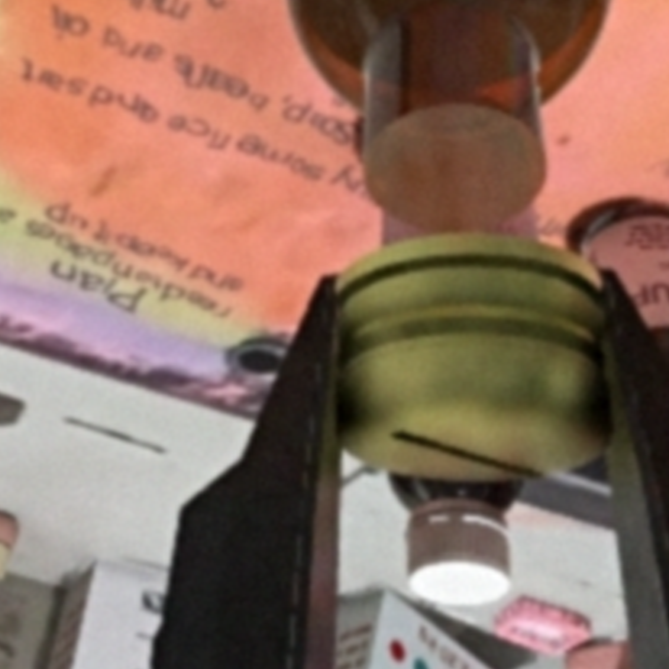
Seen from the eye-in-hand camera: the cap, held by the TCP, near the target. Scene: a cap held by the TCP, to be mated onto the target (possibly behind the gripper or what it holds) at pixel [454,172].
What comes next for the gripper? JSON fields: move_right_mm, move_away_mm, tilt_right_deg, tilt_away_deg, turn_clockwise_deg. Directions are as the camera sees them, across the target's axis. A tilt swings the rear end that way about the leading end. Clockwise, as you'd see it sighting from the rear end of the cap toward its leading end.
{"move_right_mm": -0.8, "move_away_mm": -4.8, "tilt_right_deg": 1, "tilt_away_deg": -14, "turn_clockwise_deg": 0}

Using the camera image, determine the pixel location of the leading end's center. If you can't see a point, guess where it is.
[466, 288]

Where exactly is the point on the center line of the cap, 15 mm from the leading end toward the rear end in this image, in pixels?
[470, 417]

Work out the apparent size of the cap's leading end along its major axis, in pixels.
268 px

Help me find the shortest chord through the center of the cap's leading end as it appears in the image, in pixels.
109 px

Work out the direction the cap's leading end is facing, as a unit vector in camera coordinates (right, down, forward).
[0.04, -0.86, 0.51]

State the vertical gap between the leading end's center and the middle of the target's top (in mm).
14.0 mm

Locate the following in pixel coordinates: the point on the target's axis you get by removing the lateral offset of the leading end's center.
[457, 262]

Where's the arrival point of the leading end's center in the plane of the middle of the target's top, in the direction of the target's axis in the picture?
[462, 199]
